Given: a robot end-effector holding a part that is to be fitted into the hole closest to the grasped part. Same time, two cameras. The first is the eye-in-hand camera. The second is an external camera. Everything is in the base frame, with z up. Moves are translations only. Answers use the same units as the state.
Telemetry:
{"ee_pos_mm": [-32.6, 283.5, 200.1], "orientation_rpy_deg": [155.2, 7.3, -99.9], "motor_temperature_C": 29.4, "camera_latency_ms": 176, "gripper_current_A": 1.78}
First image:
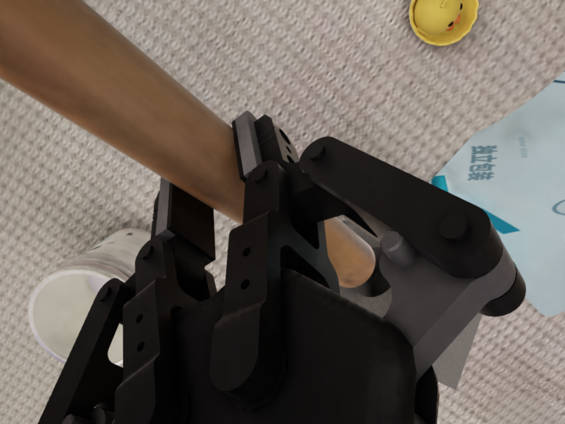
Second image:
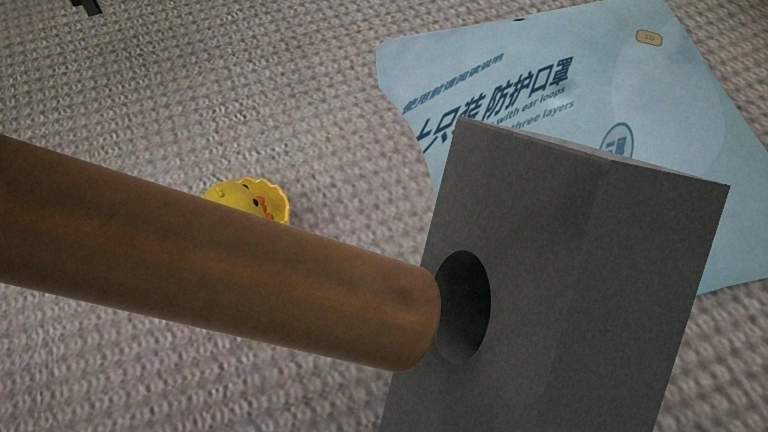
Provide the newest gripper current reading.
1.78 A
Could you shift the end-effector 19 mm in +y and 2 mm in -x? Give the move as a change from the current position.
[-2.0, 19.0, 0.0]
